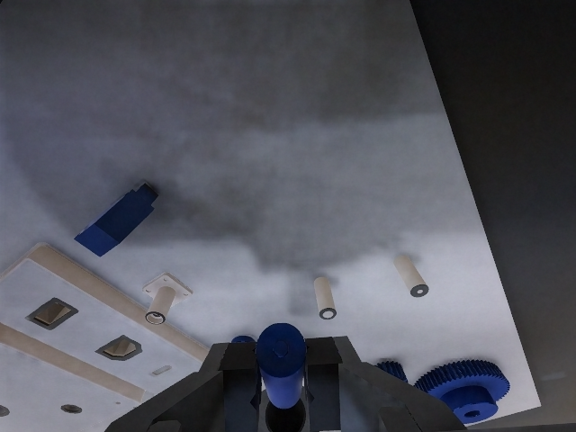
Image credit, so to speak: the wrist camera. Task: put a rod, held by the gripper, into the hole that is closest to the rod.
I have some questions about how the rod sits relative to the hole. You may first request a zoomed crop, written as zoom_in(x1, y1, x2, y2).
zoom_in(190, 232, 390, 432)
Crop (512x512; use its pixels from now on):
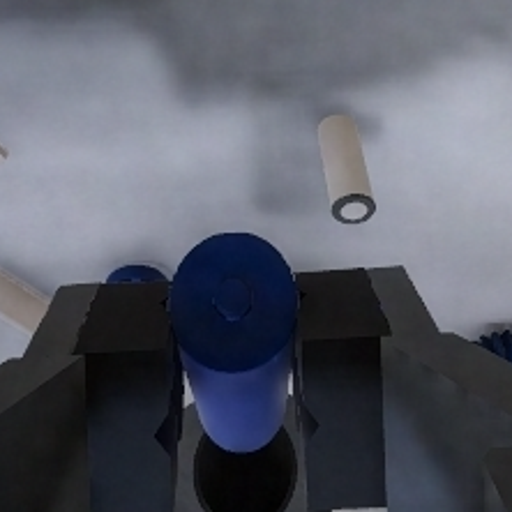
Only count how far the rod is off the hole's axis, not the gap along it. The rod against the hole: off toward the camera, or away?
away
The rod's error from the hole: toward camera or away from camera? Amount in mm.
Away from camera, 4 mm.
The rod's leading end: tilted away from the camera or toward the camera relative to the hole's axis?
away
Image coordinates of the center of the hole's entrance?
(245, 465)
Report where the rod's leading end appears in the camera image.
(242, 397)
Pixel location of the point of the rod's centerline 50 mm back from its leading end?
(234, 295)
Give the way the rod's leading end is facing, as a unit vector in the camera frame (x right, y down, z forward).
[0.01, 0.70, 0.71]
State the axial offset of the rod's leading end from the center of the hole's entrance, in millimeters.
15 mm
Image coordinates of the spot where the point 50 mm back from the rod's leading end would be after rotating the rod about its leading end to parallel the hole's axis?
(226, 199)
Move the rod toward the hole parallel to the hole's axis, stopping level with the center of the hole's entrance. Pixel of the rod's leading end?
(245, 439)
